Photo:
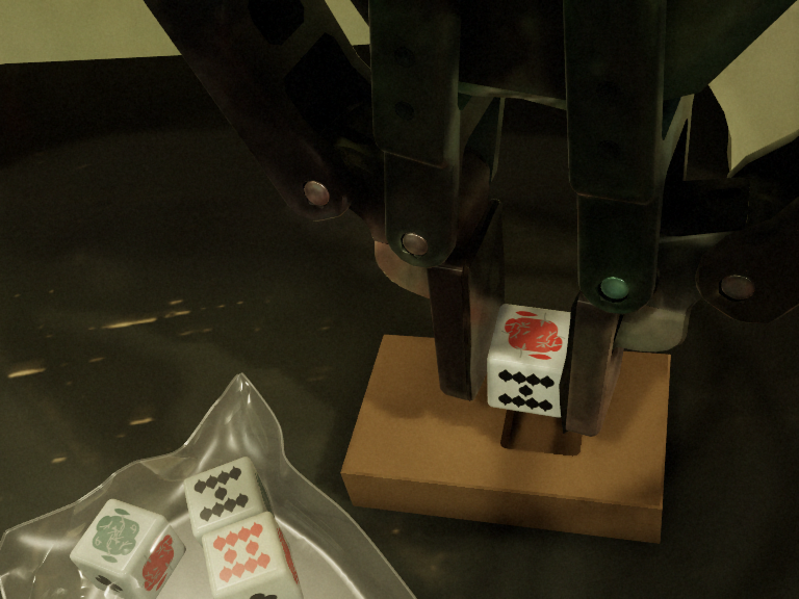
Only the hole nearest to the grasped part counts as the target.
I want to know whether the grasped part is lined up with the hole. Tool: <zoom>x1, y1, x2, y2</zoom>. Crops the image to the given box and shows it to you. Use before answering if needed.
<zoom>400, 260, 620, 480</zoom>
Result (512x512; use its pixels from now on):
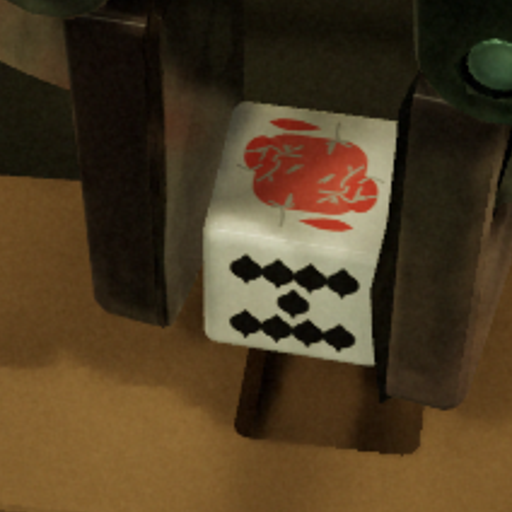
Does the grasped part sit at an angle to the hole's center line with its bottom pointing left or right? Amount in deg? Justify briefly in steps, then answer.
Bottom at (305, 289)
10 mm back along its center line: (306, 217)
If it were straight, that would be at (297, 218)
The difference has a component of 9.2 px right
At about 11.62 px/mm, that's 9.2 / 11.62 = 0.8 mm
Its tail end leans asin(0.8 / 10) = 5° that way, so its bottom points left
Answer: Left, 5 deg
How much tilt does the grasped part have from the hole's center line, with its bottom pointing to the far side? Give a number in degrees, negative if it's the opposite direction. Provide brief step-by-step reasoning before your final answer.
If it were straight, the grasped part would be seen about 38° from end-on
It's seen about 39° from end-on
Its tail end leans 39 - 38 = 1° to the far side, so its bottom points to the near side
Answer: -1
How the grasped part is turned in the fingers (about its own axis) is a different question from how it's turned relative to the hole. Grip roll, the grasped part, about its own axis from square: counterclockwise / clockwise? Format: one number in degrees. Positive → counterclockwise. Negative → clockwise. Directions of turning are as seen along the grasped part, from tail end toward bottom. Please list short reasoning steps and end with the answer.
Across its bottom, its midline runs from (218, 276) to (393, 302)
Square in the fingers, that would run from (222, 265) to (390, 313)
So it's rolled about 10° counterclockwise
Answer: +10
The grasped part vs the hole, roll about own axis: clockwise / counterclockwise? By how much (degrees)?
Clockwise, 1 deg
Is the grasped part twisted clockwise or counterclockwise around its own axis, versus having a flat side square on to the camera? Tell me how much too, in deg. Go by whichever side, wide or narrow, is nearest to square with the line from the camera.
Clockwise, 8 deg
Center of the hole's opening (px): (335, 370)
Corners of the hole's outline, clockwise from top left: (259, 290), (436, 304), (418, 456), (231, 437)
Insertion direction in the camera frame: [0.17, 0.68, 0.72]
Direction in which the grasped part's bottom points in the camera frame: [0.09, 0.69, 0.72]
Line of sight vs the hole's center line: 36 deg
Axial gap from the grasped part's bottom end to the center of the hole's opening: 15.0 mm
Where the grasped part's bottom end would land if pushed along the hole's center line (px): (315, 386)
